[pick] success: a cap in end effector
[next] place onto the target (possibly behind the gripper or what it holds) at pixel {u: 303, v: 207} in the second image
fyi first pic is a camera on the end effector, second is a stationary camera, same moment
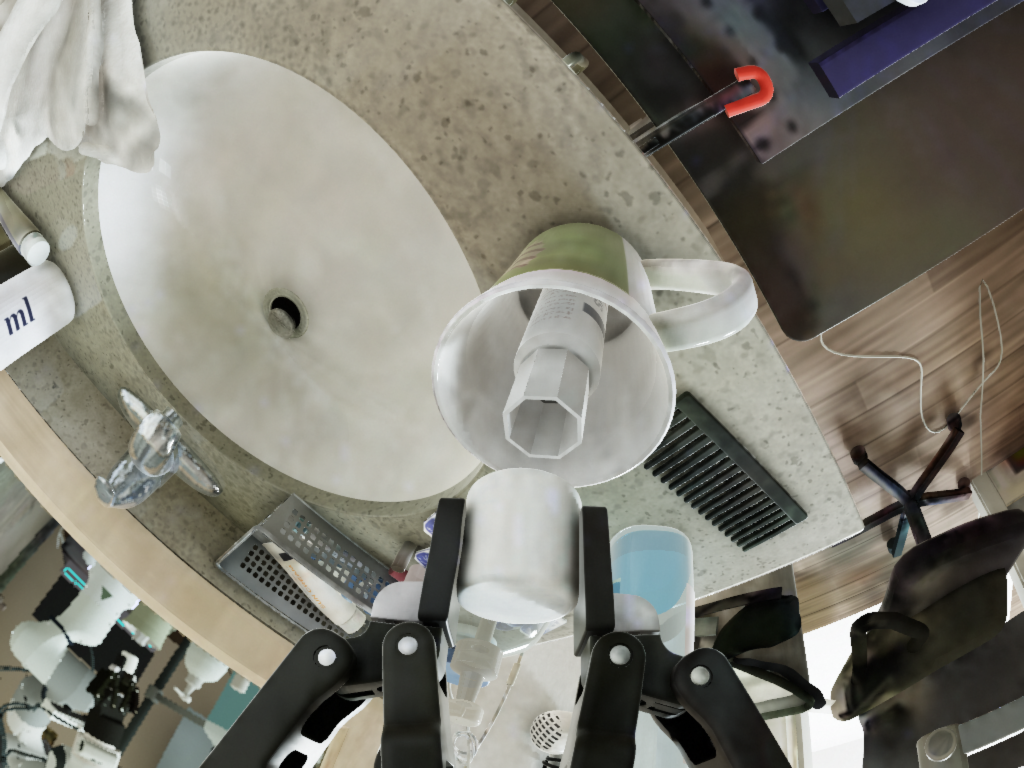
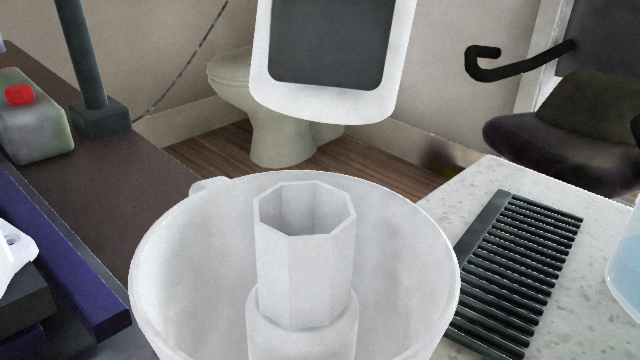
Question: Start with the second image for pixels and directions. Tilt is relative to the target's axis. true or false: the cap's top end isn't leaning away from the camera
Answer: false
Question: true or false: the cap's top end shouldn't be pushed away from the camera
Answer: true
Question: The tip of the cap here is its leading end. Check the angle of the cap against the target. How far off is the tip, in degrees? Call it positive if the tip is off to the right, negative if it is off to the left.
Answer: -7.1°
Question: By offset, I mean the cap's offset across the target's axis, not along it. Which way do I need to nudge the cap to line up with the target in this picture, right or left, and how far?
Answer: Left, 3.9 mm
